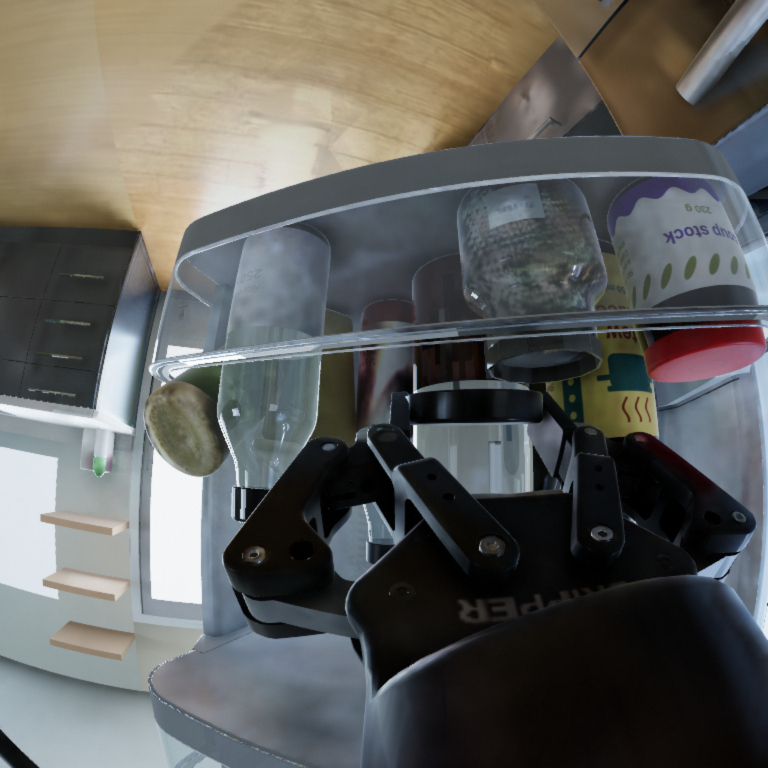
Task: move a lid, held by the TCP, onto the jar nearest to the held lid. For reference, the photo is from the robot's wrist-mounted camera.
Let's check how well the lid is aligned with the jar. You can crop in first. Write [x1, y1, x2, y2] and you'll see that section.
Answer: [240, 210, 650, 620]
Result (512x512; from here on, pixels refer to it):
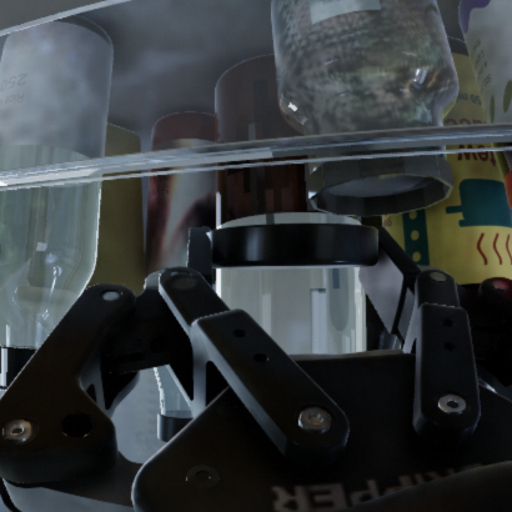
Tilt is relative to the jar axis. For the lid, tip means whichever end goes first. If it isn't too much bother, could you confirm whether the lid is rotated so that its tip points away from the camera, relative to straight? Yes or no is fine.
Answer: No
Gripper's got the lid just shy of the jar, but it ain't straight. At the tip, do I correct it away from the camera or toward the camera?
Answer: Away
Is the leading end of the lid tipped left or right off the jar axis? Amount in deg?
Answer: right, 1 degree
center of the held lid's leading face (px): (291,232)
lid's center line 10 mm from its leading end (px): (292,261)
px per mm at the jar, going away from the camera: 0.8
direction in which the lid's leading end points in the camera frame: [0.01, -0.99, 0.12]
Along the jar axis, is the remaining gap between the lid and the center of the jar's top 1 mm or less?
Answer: no
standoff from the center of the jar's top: 12 mm
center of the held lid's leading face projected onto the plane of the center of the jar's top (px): (290,199)
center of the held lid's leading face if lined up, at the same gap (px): (383,231)
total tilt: 7 degrees
